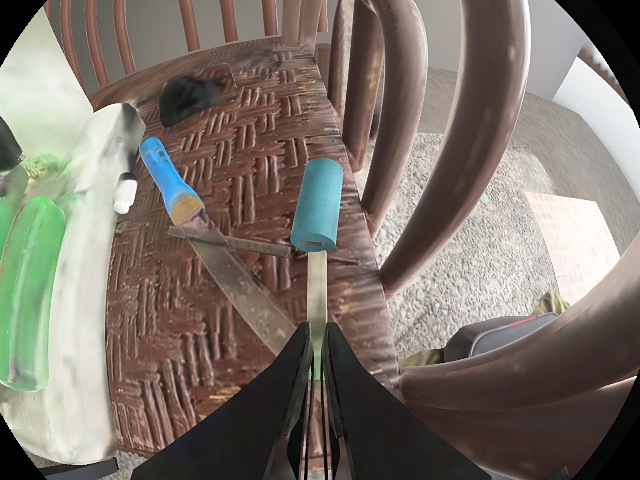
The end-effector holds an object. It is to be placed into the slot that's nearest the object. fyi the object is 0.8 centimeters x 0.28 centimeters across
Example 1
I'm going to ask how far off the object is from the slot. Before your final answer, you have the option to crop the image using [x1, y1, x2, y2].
[270, 210, 380, 320]
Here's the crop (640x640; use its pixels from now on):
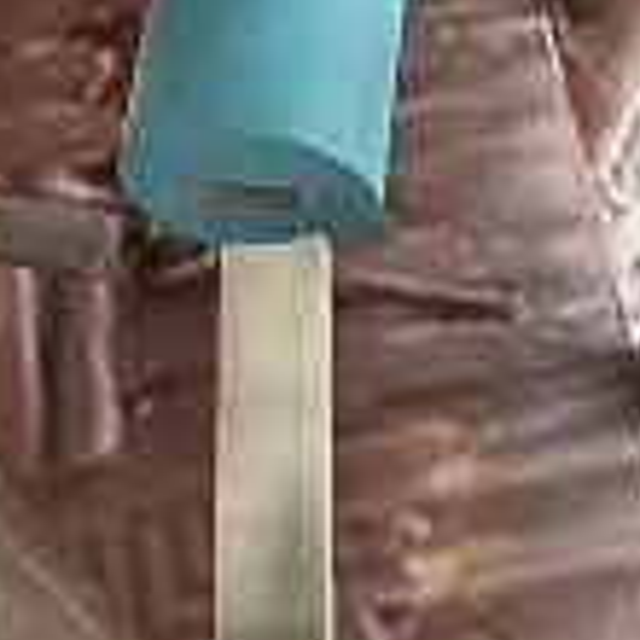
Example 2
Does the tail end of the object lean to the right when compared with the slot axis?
Yes
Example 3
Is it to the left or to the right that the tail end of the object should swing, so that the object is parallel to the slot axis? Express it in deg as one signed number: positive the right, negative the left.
-7
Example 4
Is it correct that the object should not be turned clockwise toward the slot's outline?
No
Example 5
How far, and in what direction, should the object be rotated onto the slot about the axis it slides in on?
13 degrees clockwise
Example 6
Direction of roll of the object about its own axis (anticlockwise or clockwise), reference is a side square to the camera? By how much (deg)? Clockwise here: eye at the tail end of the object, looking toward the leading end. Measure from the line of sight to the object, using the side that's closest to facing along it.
Anticlockwise, 15°
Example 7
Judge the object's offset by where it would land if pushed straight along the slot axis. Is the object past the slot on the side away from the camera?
Yes
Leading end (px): (275, 246)
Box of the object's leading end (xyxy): [221, 234, 328, 258]
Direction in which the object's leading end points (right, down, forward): [0.00, -0.90, 0.45]
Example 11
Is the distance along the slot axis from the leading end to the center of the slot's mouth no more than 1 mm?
No
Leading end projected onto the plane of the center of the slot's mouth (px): (280, 210)
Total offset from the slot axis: 3.5 mm
